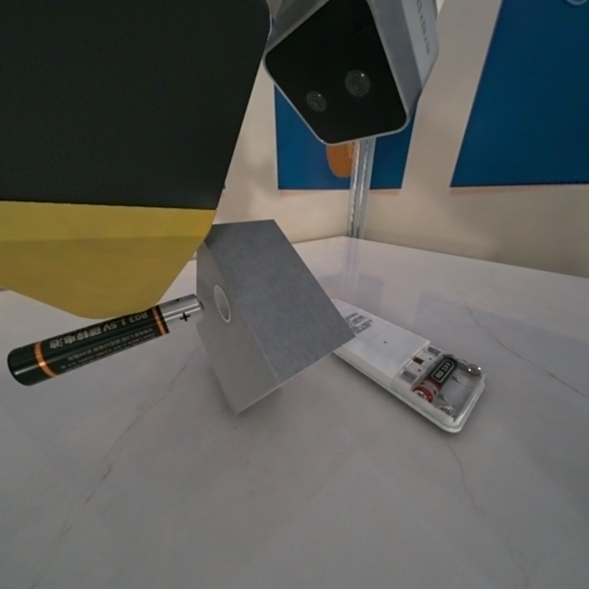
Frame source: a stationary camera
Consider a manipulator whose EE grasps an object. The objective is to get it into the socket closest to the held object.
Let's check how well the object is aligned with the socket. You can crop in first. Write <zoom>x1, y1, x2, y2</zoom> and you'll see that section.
<zoom>40, 200, 240, 400</zoom>
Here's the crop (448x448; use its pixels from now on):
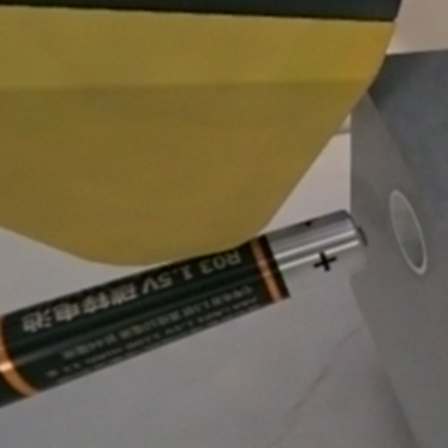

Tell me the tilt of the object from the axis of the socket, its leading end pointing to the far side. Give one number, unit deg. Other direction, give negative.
-2

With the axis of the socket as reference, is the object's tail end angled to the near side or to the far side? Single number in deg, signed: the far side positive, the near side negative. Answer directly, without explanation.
2

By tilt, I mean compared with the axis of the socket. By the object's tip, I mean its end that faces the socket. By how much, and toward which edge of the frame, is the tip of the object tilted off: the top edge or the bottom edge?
3° toward the top edge

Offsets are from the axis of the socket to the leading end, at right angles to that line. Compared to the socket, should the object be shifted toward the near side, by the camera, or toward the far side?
Toward the near side, 3 mm.

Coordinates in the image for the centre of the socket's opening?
(407, 232)

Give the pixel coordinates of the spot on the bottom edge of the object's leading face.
(375, 264)

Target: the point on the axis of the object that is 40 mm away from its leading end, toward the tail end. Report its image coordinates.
(14, 356)

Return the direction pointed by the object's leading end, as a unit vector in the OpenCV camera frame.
[0.78, -0.32, 0.53]

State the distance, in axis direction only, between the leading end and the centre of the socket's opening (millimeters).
6 mm

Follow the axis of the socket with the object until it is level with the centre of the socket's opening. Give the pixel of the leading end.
(399, 225)
